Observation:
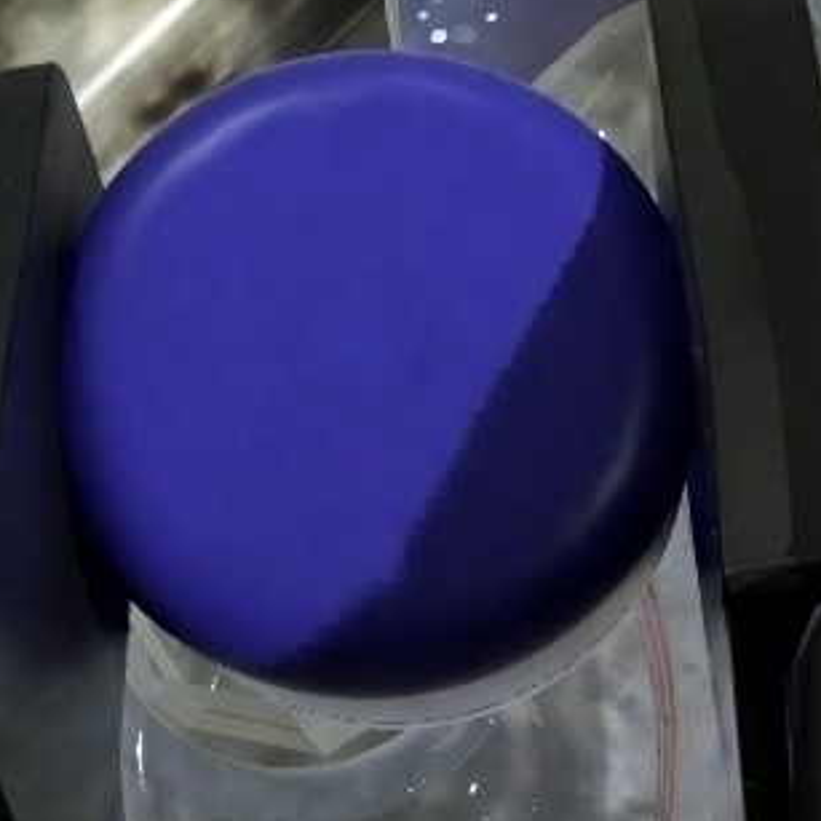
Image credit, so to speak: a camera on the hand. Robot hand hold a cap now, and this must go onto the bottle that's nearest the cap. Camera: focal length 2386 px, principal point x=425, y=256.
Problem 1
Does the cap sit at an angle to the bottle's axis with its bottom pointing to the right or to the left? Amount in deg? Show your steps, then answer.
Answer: Bottom at x=398, y=438
20 mm back along its center line: x=364, y=348
If it were straight, that would be at x=378, y=341
The difference has a component of 13.8 px to the left
At about 23.31 px/mm, that's 13.8 / 23.31 = 0.6 mm
Its tail end leans asin(0.6 / 20) = 2° that way, so its bottom points to the right
=> right, 2°

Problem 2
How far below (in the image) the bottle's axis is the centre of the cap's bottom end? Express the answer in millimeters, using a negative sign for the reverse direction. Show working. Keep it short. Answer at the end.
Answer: Bottom at x=398, y=438, bottle at x=269, y=529
Gap along the axis ≈ 20.6 mm
Pushed straight on, it lands at x=413, y=510
Its miss has a component of 18.6 px toward the top of the picture
Scale that way ≈ 16.75 px/mm
Offset = 18.6 / 16.75 = 1.1 mm
=> -1.1

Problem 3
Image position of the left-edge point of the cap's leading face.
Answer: x=114, y=441

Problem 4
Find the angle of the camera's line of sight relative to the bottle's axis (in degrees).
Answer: 11°
